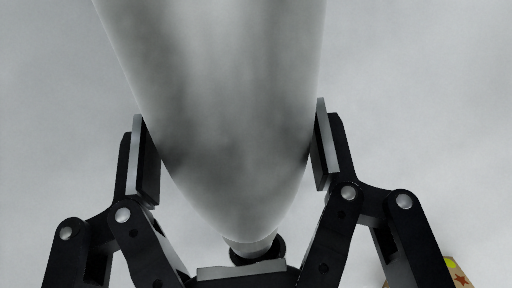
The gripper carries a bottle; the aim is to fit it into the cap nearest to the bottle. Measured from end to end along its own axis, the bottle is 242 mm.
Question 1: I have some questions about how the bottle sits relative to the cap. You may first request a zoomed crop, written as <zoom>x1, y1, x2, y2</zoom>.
<zoom>150, 58, 380, 288</zoom>
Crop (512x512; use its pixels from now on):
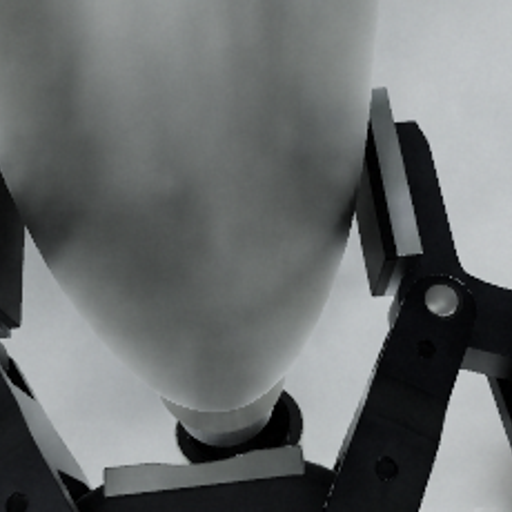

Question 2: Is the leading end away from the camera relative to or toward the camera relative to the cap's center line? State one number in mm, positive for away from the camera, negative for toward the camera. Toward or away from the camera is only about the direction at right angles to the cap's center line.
2.2

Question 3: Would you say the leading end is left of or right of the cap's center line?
Left

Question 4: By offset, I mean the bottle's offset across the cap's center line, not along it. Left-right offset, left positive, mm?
3.7 mm

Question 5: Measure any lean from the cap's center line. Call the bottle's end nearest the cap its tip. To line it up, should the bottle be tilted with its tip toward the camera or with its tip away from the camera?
Tilt it 20° with its tip toward the camera.
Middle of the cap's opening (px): x=238, y=420
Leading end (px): x=224, y=397
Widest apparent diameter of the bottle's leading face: 99 px
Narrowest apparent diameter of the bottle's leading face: 92 px
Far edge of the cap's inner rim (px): x=234, y=384
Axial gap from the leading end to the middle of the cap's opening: 8.9 mm
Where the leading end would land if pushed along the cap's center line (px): x=227, y=417
